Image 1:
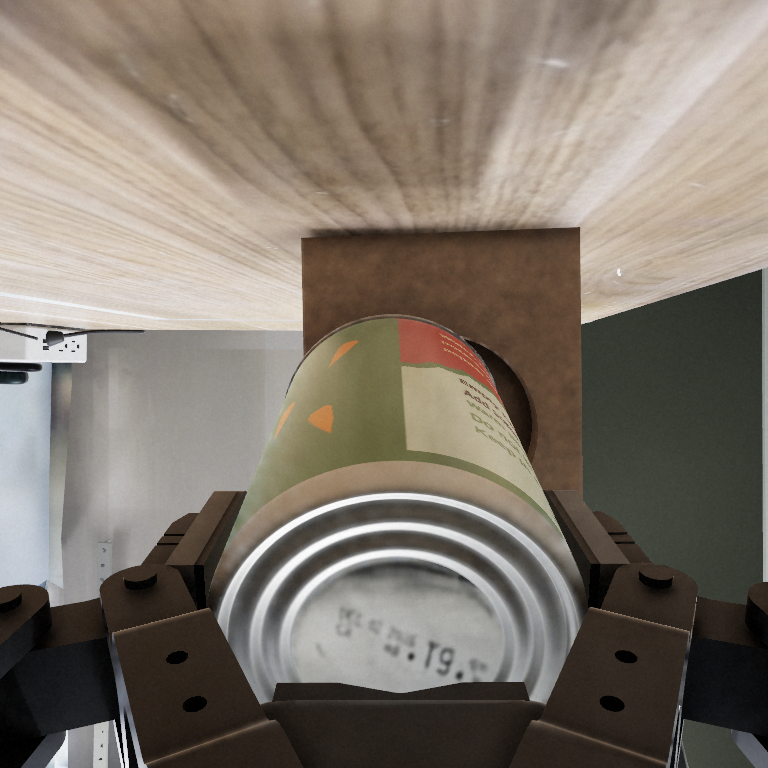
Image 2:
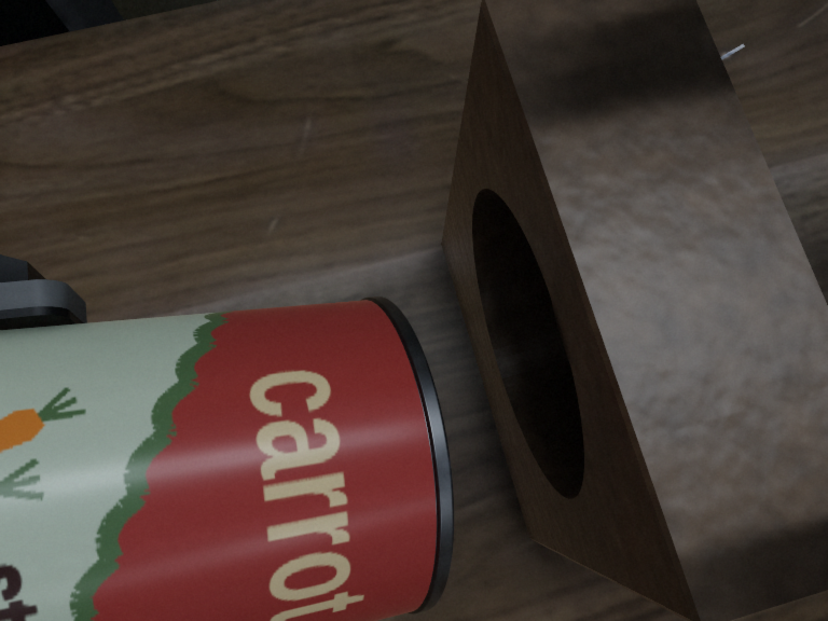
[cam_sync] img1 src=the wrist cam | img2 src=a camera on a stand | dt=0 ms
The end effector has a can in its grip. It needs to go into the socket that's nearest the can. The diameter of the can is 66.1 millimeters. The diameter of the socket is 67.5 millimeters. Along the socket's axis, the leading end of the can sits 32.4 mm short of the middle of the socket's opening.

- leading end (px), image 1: (392, 419)
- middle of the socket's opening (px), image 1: (440, 429)
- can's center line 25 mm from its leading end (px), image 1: (392, 454)
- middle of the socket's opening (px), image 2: (519, 342)
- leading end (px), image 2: (392, 448)
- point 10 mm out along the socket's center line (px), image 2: (475, 354)
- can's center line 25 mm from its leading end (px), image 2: (276, 467)
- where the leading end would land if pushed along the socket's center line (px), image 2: (533, 408)
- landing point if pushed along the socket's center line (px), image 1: (400, 412)
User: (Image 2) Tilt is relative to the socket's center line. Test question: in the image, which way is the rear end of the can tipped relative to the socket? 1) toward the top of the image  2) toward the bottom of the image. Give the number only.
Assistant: 1
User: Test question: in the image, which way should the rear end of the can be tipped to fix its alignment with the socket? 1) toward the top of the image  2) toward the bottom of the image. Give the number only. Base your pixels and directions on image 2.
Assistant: 2
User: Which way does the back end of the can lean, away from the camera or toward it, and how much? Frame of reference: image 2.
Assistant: Toward the camera, 17 degrees.
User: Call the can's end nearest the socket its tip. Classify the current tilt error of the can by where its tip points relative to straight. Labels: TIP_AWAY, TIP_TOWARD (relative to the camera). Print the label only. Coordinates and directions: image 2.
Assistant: TIP_AWAY
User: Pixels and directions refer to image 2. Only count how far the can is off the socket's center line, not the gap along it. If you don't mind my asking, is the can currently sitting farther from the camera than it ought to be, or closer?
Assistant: farther
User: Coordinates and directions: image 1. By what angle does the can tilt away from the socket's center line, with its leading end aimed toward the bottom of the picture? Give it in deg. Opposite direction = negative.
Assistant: -18
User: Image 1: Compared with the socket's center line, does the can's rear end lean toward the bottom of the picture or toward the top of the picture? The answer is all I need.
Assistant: down
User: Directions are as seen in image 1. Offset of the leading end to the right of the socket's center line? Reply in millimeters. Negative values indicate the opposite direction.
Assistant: -14.1
